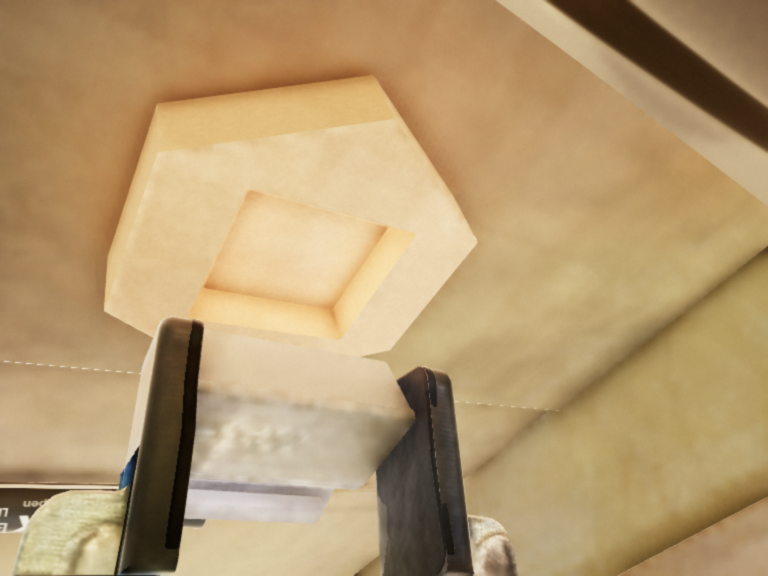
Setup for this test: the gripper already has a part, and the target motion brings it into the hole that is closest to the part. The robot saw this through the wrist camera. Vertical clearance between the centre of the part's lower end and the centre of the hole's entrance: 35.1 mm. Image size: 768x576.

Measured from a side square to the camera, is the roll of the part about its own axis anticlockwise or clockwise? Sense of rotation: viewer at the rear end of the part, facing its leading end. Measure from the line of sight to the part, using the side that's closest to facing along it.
clockwise
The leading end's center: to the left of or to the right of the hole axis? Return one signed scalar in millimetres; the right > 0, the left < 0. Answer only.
-14.6
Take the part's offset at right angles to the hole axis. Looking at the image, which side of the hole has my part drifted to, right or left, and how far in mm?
Left, 14.6 mm
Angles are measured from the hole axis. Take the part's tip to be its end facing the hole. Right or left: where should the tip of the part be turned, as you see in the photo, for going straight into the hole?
right
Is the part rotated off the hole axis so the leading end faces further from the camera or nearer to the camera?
further
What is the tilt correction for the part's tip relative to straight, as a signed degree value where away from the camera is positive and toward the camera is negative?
-18°
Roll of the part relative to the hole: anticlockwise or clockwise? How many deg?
1° anticlockwise
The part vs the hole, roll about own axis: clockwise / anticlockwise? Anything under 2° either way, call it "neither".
neither
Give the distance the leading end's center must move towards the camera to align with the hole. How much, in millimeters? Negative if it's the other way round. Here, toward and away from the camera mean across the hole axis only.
+6.2
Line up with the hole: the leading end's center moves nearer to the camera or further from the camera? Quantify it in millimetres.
6.2 mm nearer
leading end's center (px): (263, 423)
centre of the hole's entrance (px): (301, 276)
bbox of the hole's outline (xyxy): [186, 187, 417, 340]
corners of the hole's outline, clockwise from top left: (248, 187), (417, 233), (340, 340), (186, 318)
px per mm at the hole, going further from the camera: 2.7
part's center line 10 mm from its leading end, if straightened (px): (269, 466)
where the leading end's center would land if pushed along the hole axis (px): (246, 302)
